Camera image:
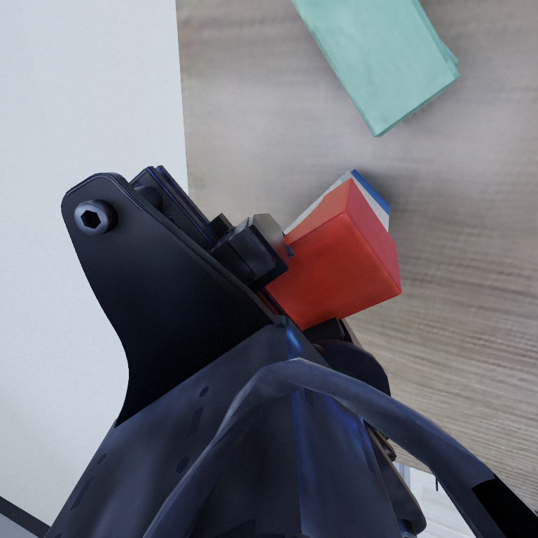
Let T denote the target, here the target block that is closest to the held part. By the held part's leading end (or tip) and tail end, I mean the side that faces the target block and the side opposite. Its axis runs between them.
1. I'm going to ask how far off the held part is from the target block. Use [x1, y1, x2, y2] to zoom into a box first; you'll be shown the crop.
[150, 130, 470, 450]
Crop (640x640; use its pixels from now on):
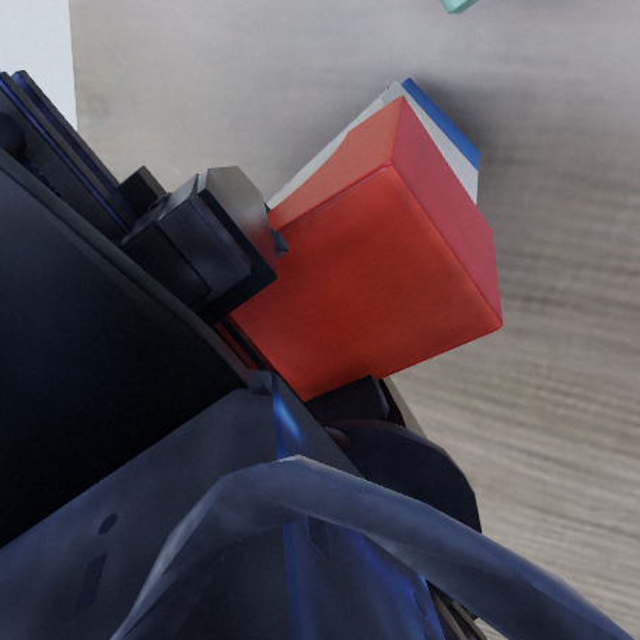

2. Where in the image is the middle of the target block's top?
[318, 244]

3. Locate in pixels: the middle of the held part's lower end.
[308, 247]

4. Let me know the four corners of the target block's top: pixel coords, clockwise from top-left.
[189, 272], [378, 94], [479, 208], [271, 362]

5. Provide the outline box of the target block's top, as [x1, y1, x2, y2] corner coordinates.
[189, 94, 479, 362]

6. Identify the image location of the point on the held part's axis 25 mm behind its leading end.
[280, 321]

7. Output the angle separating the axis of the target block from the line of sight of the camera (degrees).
24°

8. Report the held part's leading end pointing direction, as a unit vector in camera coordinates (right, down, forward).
[0.27, -0.52, 0.81]

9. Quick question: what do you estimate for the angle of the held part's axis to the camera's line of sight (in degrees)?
31°

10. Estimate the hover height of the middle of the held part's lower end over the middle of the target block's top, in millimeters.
18 mm

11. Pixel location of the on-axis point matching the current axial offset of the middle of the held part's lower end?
[295, 274]

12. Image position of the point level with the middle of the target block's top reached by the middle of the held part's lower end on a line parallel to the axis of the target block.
[330, 219]

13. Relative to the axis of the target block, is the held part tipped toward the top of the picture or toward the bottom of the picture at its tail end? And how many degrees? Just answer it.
down, 9°

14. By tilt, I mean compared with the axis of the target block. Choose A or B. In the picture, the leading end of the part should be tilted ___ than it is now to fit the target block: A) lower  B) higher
A

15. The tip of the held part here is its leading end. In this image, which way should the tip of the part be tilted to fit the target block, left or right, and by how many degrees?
Right, 5 degrees

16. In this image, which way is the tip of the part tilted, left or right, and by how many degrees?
Left, 5 degrees

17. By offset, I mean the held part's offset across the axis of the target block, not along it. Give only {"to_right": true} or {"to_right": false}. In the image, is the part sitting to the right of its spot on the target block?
{"to_right": true}

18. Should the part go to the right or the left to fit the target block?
It should go to the left.

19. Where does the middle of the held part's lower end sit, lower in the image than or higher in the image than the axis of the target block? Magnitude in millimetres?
higher, 6 mm

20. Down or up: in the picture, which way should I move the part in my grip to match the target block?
down

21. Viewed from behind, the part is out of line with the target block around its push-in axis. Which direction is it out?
Clockwise

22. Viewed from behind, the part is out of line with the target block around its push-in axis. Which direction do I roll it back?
Counterclockwise

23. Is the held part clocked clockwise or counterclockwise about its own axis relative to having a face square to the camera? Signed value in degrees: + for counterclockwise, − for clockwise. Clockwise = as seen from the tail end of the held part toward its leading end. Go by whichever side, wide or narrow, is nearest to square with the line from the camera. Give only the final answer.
-35
